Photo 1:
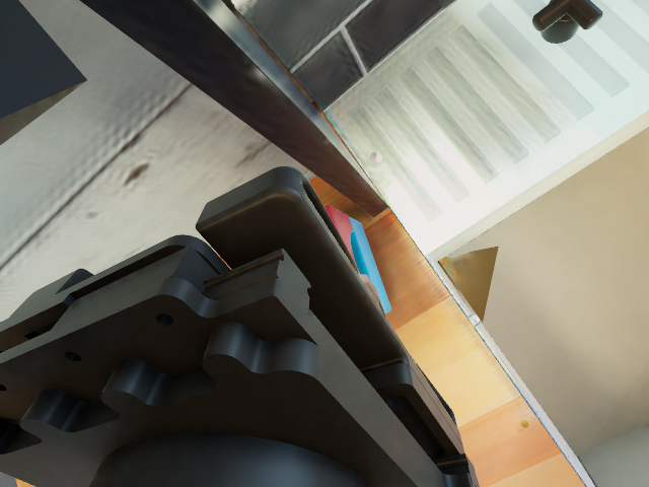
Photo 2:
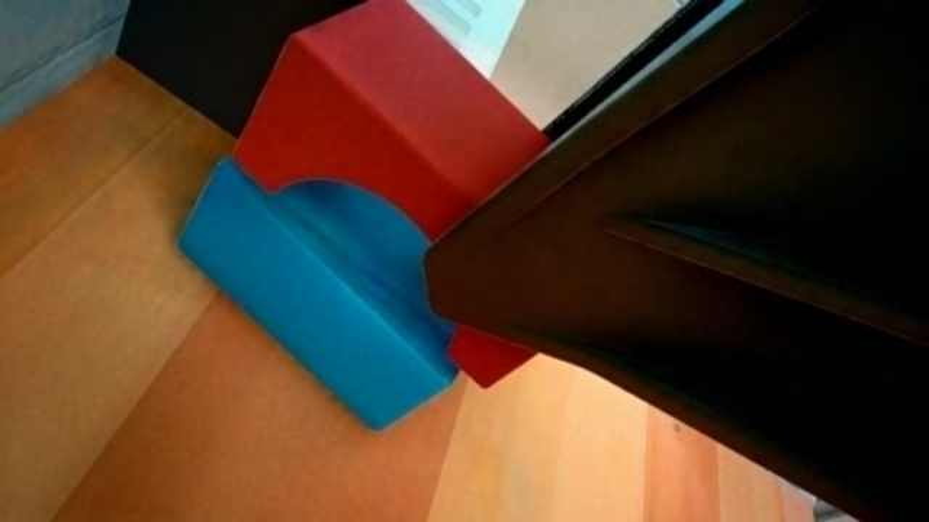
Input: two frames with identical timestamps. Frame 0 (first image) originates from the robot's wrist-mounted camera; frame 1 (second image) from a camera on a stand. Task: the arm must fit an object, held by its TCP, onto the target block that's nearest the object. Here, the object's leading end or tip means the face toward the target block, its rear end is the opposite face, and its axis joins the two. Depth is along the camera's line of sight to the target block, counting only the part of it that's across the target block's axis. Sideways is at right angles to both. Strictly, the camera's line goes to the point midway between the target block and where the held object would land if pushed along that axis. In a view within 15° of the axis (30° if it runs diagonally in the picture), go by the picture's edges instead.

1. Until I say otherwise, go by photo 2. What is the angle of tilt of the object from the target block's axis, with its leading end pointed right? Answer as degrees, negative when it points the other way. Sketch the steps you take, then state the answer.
Leading end at (400, 235)
20 mm back along its center line: (457, 173)
If it were straight, that would be at (459, 173)
The difference has a component of 1.9 px left
At about 5.89 px/mm, that's 1.9 / 5.89 = 0.3 mm
Its rear end leans asin(0.3 / 20) = 1° that way, so its leading end points right
Final answer: 1

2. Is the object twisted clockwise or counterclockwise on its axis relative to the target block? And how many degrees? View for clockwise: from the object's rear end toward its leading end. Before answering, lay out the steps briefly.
Across its leading end, its midline runs from (282, 125) to (513, 340)
Matched to the target block, that would run from (284, 125) to (513, 342)
So it's rolled about 1° counterclockwise
Final answer: counterclockwise, 1°
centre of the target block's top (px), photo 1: (339, 272)
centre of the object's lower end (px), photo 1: (341, 277)
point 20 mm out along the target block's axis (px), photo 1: (326, 272)
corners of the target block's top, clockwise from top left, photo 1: (300, 234), (347, 214), (382, 315), (331, 331)
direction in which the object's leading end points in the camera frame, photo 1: [0.38, 0.10, 0.92]
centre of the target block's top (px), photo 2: (381, 234)
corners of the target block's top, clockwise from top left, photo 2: (216, 160), (318, 103), (513, 293), (453, 385)
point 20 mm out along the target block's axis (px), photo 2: (437, 172)
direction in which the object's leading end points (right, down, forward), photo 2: [-0.55, 0.51, 0.67]
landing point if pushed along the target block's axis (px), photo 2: (395, 241)
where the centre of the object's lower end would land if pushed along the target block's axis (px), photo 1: (342, 277)
